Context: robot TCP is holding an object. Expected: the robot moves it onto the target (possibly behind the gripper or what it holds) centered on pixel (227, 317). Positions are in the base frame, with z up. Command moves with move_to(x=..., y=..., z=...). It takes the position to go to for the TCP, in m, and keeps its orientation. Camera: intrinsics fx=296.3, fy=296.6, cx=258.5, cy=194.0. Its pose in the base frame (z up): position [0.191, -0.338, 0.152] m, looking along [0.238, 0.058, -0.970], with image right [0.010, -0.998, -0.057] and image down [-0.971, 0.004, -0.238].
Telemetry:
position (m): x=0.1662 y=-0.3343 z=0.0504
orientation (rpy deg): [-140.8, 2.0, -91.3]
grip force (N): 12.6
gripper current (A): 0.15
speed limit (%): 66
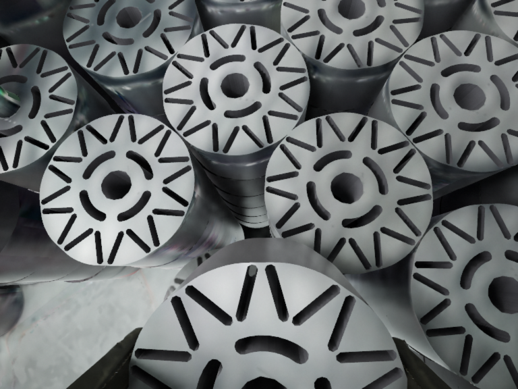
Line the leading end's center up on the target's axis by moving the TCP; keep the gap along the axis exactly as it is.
move_to(x=0.1641, y=-0.3116, z=0.0504)
